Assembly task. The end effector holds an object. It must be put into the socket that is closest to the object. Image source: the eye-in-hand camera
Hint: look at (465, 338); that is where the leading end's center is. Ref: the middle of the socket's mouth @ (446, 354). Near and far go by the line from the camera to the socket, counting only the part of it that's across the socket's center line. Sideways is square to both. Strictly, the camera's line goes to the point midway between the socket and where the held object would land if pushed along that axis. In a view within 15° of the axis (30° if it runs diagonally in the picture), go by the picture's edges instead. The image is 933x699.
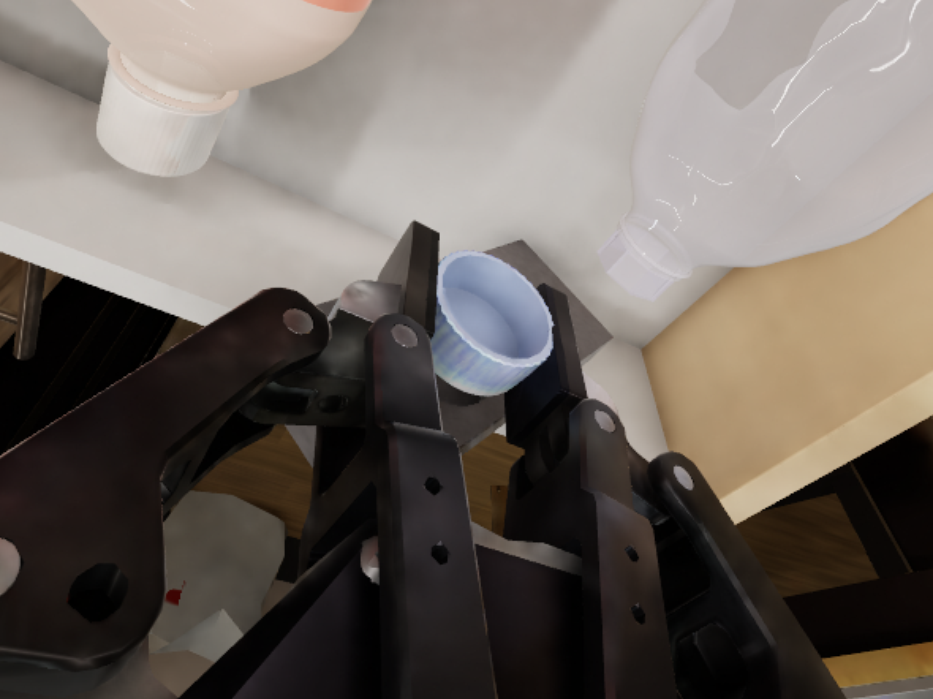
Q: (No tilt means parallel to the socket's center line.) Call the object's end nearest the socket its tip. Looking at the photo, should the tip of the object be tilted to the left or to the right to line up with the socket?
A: To the right.

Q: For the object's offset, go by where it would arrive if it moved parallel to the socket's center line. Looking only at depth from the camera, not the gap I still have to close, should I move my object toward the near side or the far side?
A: Toward the far side.

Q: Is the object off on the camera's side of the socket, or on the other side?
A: the camera's side
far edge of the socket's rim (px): (469, 326)
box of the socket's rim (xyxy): [393, 309, 495, 405]
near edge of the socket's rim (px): (418, 388)
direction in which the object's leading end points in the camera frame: [-0.51, 0.64, 0.58]
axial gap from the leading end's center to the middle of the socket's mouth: 26.4 mm
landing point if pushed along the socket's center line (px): (417, 396)
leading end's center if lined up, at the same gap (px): (491, 298)
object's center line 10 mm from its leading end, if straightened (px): (486, 312)
